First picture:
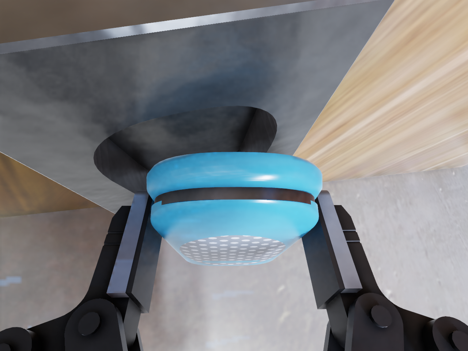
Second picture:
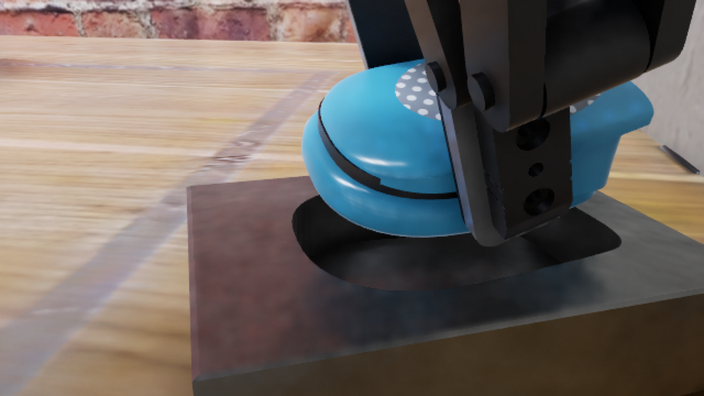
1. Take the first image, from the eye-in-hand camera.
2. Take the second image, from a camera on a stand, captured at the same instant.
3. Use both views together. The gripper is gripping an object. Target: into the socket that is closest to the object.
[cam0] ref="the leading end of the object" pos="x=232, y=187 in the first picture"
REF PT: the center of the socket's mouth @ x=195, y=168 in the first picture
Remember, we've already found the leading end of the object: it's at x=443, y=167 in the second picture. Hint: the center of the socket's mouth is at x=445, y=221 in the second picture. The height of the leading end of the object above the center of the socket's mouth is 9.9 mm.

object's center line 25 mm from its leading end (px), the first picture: x=233, y=253
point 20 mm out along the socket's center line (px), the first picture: x=207, y=217
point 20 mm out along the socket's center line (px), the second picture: x=451, y=145
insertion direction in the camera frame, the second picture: [-0.01, 0.93, 0.37]
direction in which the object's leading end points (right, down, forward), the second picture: [-0.09, 0.82, 0.57]
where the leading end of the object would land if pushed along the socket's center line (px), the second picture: x=440, y=202
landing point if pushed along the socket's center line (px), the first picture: x=226, y=165
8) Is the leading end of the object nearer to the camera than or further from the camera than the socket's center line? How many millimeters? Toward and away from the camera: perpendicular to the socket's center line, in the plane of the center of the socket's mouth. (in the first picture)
further, 5.1 mm
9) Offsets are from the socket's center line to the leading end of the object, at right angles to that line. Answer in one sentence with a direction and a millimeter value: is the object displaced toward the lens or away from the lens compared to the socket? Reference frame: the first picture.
It is displaced 5.1 mm away from the lens.
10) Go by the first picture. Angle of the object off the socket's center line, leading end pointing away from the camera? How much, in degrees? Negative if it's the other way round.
-0.4
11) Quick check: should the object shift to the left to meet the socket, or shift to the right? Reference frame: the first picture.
It should shift to the left.
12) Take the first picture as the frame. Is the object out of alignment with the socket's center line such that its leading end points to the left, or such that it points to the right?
right
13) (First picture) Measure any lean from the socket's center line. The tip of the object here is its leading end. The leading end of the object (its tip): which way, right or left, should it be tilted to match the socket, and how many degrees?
Left, 14.2°
